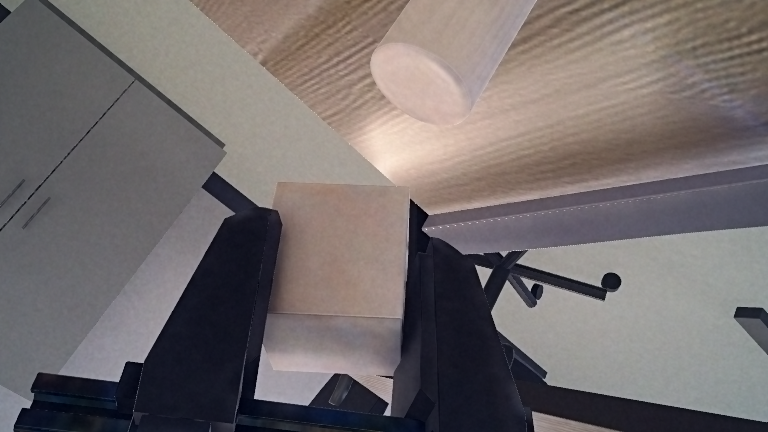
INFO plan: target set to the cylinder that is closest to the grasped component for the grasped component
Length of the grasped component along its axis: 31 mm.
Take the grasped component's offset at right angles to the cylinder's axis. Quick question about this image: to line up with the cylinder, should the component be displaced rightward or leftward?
It should be displaced leftward.

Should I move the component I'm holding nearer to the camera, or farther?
I should move it farther.

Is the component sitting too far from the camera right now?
No

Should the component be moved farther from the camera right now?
Yes

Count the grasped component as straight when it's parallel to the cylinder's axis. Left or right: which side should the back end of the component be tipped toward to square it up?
Left

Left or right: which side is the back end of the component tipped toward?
Right

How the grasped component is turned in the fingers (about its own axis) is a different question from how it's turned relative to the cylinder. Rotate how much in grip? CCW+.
-13°

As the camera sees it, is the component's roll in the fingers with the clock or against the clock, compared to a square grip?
against the clock

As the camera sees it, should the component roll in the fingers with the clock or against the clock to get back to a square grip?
with the clock

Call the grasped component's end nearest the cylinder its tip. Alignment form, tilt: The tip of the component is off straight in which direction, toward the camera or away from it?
The tip is off straight by 17° away from the camera.

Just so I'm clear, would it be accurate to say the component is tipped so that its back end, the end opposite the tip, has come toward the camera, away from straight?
Yes

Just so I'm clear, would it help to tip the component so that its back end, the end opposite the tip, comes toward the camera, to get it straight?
No
